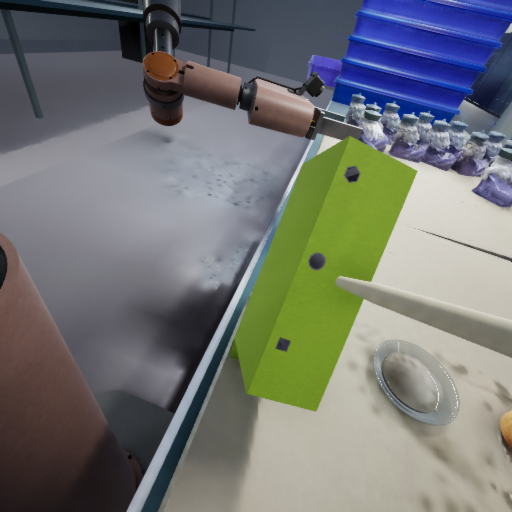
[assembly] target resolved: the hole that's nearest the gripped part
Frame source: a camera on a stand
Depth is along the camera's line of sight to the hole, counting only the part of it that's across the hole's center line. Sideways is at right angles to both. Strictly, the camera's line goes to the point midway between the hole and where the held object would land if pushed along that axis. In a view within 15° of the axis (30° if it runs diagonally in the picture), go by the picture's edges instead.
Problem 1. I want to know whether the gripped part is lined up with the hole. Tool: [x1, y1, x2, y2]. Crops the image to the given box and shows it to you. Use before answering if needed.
[290, 210, 420, 340]
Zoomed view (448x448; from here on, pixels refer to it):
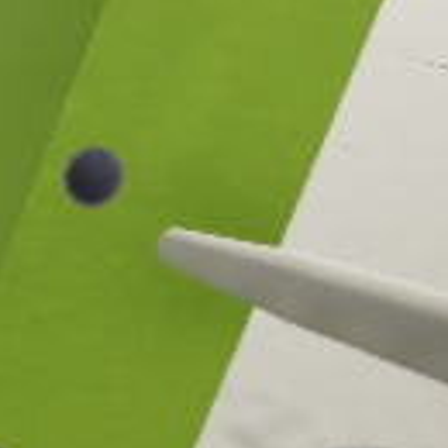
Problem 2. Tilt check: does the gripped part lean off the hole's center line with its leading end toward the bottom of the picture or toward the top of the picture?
Down
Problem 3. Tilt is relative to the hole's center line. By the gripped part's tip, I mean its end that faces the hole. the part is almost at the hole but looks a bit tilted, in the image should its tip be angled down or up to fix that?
its tip should be angled up.
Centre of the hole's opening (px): (93, 177)
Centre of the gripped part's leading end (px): (171, 246)
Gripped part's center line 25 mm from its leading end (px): (378, 315)
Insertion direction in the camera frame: [-0.17, -0.13, 0.98]
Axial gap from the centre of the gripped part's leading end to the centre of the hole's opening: 17.6 mm
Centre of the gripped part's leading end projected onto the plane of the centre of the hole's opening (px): (92, 208)
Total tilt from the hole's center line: 4°
